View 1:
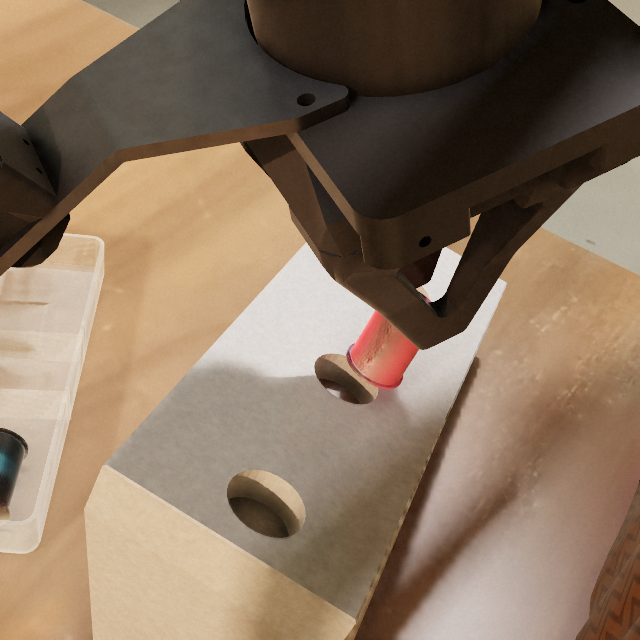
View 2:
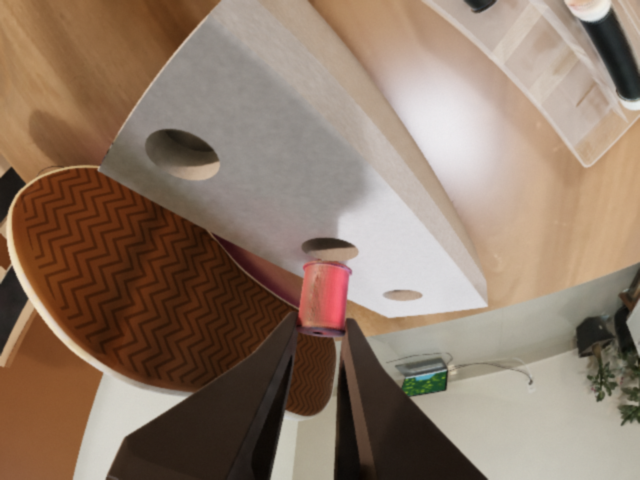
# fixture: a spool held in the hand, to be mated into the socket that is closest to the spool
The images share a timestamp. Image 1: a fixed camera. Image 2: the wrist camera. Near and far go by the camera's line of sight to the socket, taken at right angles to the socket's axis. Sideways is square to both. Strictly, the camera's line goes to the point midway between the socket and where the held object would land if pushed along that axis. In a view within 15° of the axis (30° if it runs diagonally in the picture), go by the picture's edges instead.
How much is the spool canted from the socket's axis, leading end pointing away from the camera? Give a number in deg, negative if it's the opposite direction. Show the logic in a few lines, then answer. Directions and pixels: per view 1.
If it were straight, the spool would be seen about 56° from end-on
It's seen about 56° from end-on
Its back end leans 56 - 56 = 0°
Final answer: 0
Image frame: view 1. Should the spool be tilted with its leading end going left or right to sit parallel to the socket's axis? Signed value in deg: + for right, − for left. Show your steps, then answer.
Leading end at (373, 367)
10 mm back along its center line: (389, 342)
If it were straight, that would be at (389, 341)
The difference has a component of 0.6 px right
At about 3.63 px/mm, that's 0.6 / 3.63 = 0.2 mm
Its back end leans asin(0.2 / 10) = 1° that way, so its leading end points left
Final answer: +1
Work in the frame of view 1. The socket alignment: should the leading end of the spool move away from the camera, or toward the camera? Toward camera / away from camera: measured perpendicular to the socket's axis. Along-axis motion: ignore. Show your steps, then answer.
View 1: leading end at (373, 367), socket at (346, 378)
View 2: leading end at (327, 268), socket at (329, 250)
Let g be the gap along the axis, d the offset away from view 1's camera, and s the offset to the right in view 1
s ≈ 5.0 mm
In view 1 it looks 6.4 mm out along the axis: 0.82 g + 0.58 d - 0.01 s = 6.4
In view 2 it looks 0.0 mm across the axis (right is positive): 0.65 d - 0.76 s = 0.0
Solving: g = 3.7 mm, d = 5.8 mm
Final answer: Toward
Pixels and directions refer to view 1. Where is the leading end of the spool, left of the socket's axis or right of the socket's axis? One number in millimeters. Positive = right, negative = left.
+5.0
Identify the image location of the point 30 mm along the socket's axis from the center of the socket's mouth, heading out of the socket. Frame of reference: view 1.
(393, 297)
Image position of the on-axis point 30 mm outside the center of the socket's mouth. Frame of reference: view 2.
(320, 336)
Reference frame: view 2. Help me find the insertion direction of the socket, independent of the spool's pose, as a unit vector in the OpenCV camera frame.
[0.11, -0.89, 0.43]
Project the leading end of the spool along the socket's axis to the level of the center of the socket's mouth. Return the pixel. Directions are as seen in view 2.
(328, 258)
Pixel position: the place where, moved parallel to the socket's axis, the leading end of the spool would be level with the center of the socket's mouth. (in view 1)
(368, 377)
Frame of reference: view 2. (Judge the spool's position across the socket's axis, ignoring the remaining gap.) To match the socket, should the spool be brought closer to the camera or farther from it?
Closer
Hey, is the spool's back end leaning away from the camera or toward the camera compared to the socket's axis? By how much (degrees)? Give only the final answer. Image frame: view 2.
Away, 1°
